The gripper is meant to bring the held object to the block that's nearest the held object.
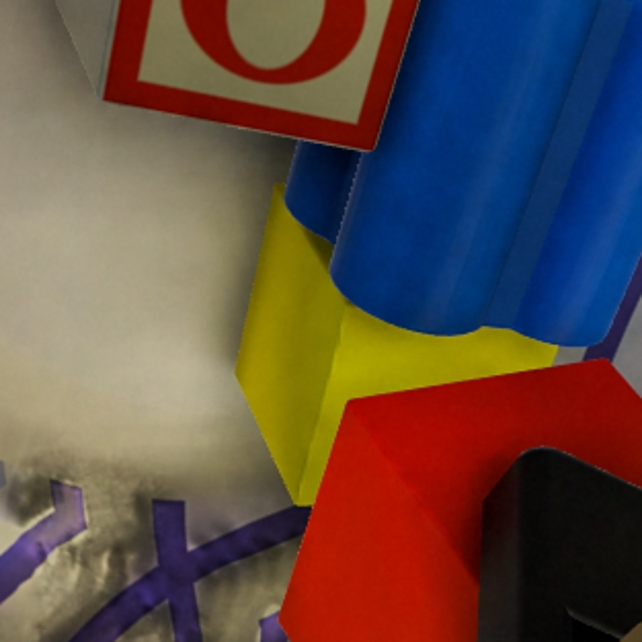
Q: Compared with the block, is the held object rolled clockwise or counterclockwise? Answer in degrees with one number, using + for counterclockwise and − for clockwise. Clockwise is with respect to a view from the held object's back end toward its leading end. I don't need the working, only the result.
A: 3

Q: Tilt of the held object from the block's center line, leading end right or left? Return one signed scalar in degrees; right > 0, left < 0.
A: -4

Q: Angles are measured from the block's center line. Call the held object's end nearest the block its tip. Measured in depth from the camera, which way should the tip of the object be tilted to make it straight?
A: Away from the camera

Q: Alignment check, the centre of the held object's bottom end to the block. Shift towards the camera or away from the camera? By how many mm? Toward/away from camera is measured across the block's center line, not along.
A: 17.4 mm away

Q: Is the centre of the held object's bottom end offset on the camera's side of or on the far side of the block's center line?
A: Camera's side

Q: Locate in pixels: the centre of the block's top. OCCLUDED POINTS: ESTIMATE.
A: [433, 413]

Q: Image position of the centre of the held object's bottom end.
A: [441, 487]

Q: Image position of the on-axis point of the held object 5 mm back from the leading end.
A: [468, 523]

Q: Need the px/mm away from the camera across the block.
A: 6.1

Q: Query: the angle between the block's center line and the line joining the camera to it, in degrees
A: 43

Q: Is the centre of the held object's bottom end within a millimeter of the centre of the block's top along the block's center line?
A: No

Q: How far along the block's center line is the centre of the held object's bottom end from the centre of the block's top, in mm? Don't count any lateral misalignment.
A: 28.6 mm

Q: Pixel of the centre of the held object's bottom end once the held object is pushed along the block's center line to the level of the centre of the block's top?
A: [346, 328]

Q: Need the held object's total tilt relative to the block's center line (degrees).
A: 14
